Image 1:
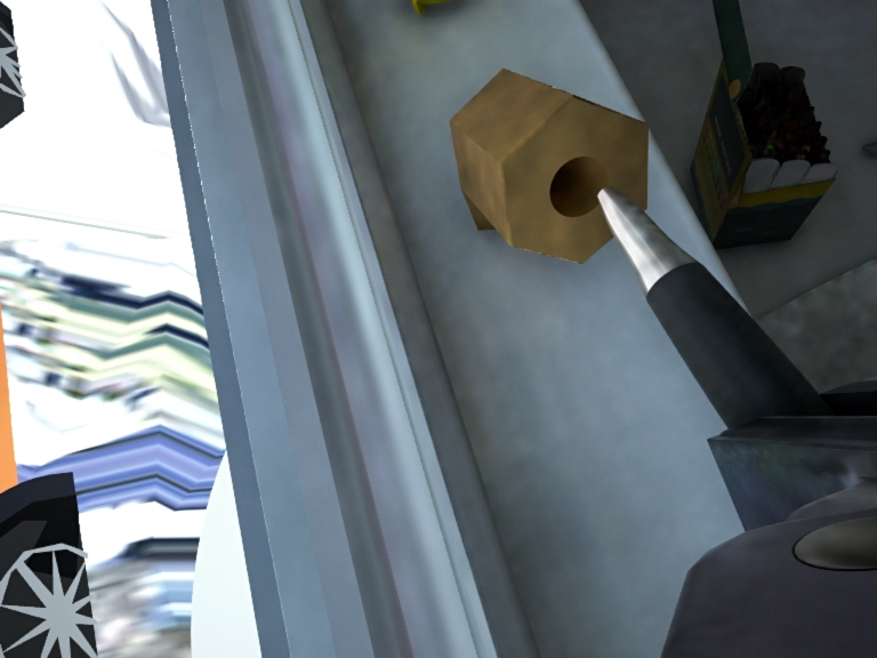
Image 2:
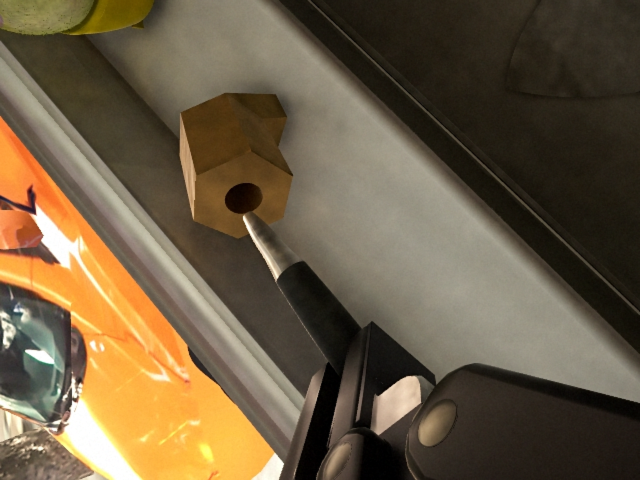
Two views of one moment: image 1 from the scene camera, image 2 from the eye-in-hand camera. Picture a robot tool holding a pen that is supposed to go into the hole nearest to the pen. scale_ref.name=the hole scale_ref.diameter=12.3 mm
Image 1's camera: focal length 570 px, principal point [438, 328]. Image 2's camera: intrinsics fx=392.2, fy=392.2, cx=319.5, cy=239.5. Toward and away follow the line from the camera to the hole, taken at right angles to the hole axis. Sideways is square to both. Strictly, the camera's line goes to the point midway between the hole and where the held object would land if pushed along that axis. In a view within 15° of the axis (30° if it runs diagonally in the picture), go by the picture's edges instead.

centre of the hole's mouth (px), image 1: [578, 187]
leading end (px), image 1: [605, 193]
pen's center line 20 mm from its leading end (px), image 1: [663, 269]
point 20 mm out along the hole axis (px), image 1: [628, 222]
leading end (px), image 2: [247, 214]
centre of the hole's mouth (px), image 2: [244, 198]
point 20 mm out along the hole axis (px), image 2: [259, 239]
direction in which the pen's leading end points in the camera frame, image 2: [-0.59, -0.71, 0.38]
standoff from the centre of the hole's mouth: 10.3 mm
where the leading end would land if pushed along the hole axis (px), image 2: [240, 194]
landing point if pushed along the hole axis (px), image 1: [581, 177]
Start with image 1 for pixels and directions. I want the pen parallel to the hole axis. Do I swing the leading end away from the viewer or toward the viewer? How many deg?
17 deg away
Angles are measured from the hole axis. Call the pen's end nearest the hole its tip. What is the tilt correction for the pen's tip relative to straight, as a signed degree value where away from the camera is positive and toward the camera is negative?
+17°
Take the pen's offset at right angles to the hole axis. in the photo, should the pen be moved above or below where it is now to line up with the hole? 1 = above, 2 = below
2
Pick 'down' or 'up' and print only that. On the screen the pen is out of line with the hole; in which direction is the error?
up
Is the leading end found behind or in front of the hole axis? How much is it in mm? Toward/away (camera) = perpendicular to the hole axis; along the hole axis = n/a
0.9 mm in front
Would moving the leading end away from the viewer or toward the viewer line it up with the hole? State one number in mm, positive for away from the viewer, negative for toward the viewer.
0.9
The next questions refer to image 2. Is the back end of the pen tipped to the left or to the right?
right
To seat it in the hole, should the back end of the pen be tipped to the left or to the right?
left
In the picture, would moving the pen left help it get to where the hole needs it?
No
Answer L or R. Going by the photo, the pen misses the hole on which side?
L
